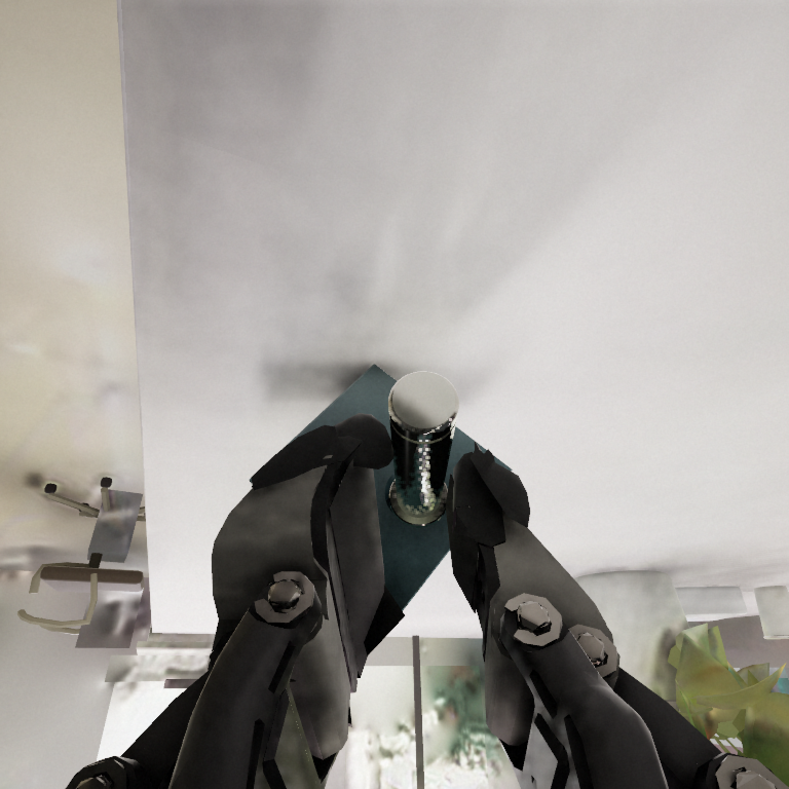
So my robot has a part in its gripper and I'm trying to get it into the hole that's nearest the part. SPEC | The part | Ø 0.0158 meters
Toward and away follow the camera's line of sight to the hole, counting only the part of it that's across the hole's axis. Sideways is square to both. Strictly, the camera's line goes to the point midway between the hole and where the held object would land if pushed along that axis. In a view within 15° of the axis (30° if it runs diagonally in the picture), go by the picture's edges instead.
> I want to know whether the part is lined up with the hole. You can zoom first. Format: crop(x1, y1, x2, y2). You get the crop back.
crop(290, 390, 530, 630)
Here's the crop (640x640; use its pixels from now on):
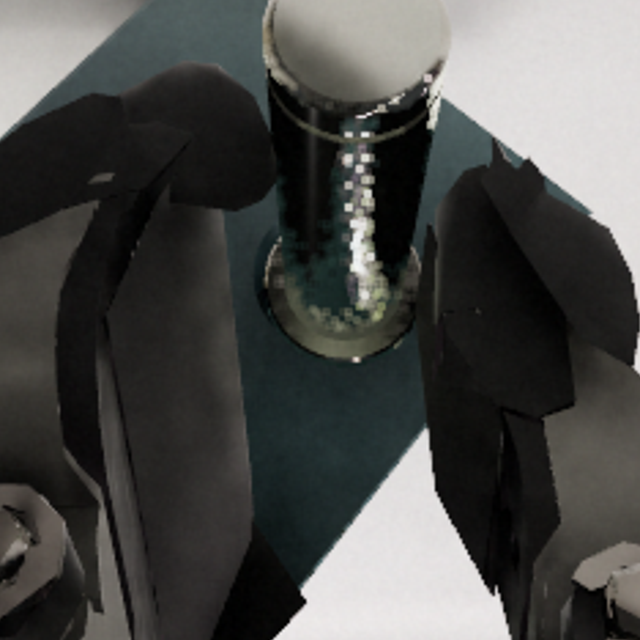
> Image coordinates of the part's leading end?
(343, 289)
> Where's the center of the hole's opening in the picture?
(331, 276)
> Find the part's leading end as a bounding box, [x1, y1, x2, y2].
[265, 214, 421, 368]
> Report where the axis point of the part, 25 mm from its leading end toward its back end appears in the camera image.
(347, 206)
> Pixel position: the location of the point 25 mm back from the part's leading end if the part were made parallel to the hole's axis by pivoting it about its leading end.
(376, 199)
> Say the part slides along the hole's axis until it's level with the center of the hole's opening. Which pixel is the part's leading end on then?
(326, 335)
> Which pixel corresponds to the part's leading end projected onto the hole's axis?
(348, 224)
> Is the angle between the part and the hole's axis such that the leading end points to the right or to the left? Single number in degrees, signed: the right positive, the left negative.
5
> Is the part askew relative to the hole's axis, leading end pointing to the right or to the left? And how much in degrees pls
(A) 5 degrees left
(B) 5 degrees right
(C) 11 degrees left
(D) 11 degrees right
B
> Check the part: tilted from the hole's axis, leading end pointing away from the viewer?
yes
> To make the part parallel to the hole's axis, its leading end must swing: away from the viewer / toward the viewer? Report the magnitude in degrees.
toward, 3 degrees
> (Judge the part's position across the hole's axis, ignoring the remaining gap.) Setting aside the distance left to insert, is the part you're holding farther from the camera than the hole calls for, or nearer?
Nearer
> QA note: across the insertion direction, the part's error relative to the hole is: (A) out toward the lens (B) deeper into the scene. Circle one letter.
A
